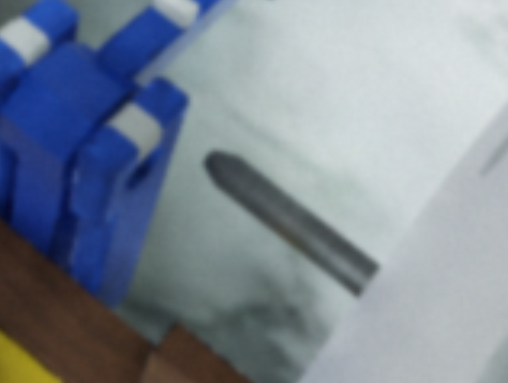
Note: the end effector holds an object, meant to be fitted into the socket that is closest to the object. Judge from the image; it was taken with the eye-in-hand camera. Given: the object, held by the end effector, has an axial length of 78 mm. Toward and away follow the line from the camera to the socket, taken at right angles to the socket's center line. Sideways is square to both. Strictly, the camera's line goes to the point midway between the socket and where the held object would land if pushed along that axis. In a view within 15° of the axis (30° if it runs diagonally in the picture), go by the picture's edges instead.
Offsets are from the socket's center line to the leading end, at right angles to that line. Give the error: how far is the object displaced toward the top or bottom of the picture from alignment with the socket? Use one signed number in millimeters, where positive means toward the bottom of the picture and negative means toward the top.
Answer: -8 mm
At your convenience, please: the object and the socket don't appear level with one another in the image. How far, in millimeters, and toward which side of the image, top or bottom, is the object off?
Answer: Toward the top, 8 mm
